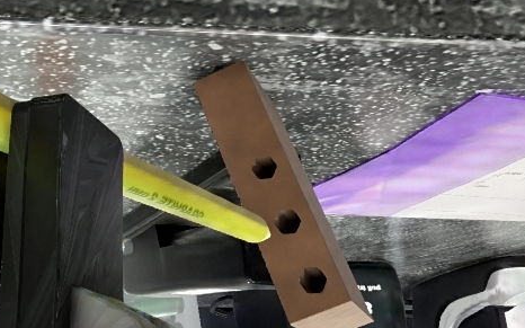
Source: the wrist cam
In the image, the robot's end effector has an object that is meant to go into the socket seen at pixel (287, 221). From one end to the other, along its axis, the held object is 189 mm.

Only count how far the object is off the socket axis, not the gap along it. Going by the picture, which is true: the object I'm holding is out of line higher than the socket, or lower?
lower
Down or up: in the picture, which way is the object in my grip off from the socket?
down
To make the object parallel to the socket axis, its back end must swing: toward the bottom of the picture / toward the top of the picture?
Up
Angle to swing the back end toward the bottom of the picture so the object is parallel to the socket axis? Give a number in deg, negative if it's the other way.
-4.6
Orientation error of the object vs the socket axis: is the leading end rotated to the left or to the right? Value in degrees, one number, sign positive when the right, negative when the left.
2.3
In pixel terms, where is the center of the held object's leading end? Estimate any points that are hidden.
[270, 235]
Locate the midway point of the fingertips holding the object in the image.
[27, 125]
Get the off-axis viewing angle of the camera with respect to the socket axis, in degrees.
15.5°
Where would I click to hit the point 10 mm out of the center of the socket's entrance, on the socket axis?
[280, 214]
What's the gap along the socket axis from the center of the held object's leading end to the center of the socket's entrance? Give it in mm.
23.8 mm
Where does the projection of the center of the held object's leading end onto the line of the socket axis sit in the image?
[270, 204]
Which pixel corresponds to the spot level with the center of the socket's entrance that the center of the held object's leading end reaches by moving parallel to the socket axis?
[287, 250]
